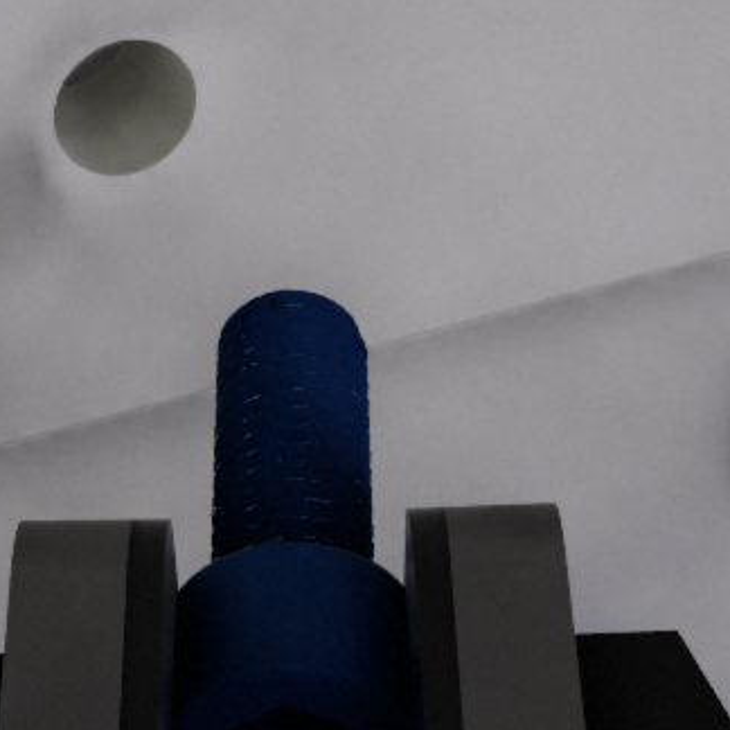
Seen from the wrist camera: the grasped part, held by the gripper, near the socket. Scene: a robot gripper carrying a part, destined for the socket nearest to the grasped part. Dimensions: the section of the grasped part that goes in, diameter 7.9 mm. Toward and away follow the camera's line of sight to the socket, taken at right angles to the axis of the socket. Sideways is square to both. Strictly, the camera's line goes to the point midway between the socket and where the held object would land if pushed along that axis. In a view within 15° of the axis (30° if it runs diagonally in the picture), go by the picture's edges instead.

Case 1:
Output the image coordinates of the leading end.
[292, 346]
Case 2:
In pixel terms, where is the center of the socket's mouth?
[126, 109]
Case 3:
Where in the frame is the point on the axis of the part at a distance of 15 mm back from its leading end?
[292, 553]
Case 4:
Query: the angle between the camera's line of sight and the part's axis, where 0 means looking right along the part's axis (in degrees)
42
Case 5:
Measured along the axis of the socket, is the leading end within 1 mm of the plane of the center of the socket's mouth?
no
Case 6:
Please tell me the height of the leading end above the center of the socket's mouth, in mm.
27.2
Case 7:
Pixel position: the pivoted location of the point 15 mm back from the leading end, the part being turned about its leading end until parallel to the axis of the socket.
[404, 496]
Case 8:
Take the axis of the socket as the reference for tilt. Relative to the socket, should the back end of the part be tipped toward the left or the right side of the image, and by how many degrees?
Toward the right side, 24 degrees
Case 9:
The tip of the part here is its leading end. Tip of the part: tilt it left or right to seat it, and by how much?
Left by 24°
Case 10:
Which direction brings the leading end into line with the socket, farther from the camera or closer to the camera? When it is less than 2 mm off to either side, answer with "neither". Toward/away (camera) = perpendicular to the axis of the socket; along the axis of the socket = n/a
neither
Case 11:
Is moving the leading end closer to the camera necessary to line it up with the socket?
yes
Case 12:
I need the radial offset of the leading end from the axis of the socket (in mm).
1.6
